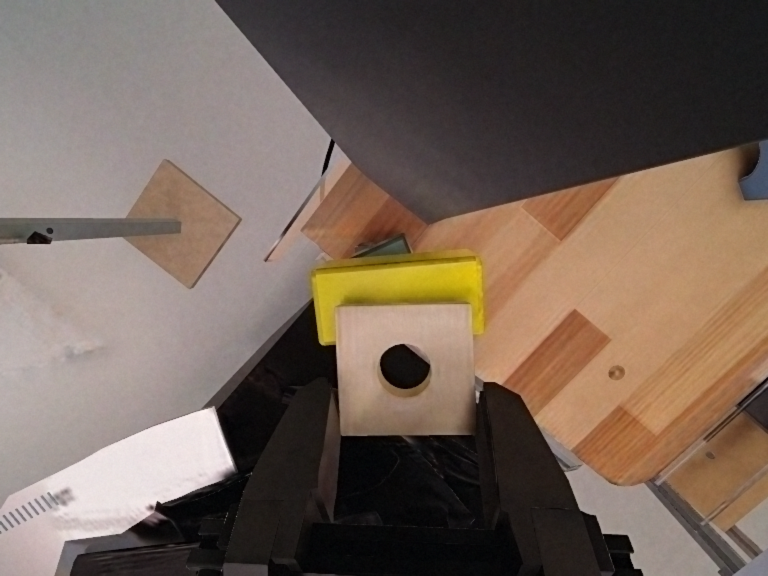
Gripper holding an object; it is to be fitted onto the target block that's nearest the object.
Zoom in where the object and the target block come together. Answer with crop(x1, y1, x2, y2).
crop(250, 210, 570, 530)
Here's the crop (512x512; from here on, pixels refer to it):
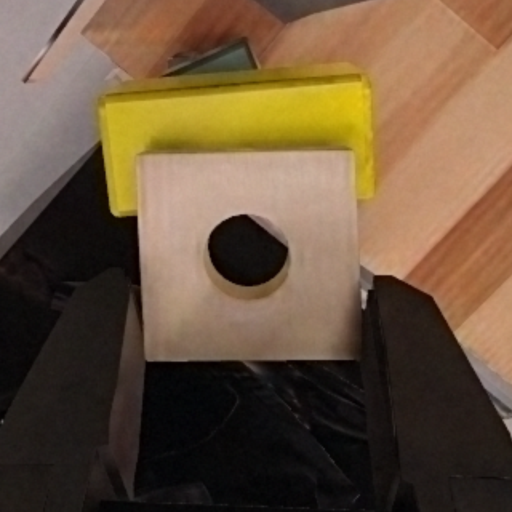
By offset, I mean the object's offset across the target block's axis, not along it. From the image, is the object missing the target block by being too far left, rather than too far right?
No
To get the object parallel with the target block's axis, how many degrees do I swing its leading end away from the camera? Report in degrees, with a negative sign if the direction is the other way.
-8.7
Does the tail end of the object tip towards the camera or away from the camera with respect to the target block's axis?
towards
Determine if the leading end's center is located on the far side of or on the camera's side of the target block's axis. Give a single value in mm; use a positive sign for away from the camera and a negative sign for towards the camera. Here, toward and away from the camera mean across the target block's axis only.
+19.7
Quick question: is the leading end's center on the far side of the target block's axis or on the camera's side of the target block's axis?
far side
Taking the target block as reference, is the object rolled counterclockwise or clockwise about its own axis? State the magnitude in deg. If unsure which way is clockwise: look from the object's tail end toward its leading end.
2.4 degrees clockwise
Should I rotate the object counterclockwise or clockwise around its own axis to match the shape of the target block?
counterclockwise
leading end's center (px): (249, 244)
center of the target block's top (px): (236, 148)
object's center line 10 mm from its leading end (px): (247, 255)
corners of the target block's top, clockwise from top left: (94, 96), (371, 72), (377, 200), (110, 219)
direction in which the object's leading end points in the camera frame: [0.08, -0.03, 1.00]
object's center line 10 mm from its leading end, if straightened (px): (249, 263)
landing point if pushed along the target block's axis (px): (249, 234)
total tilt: 8.9 degrees
